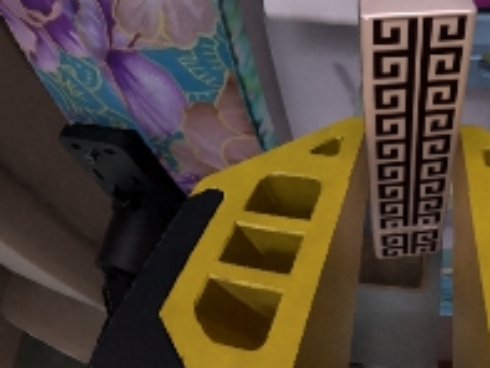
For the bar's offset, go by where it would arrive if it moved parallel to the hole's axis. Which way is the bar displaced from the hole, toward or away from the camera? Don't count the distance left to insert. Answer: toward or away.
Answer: away
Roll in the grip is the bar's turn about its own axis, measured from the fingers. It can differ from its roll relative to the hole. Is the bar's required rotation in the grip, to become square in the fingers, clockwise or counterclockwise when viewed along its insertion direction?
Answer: Clockwise
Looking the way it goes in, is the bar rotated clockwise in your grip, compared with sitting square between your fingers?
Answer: No
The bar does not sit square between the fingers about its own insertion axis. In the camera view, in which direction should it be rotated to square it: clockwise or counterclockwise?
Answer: Clockwise
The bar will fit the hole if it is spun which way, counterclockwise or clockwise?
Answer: clockwise
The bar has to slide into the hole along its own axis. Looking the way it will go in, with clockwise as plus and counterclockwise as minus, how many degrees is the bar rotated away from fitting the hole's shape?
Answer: -13.1°
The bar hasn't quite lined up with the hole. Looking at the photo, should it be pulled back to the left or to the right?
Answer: It should be pulled back to the left.
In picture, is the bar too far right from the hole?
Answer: Yes
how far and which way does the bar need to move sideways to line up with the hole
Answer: 5 mm left
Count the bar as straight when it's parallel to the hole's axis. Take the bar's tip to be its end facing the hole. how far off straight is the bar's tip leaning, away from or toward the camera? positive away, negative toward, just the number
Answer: -5.1°
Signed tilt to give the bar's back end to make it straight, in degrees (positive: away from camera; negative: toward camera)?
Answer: -5.1°
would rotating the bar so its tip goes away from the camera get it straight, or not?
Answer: yes
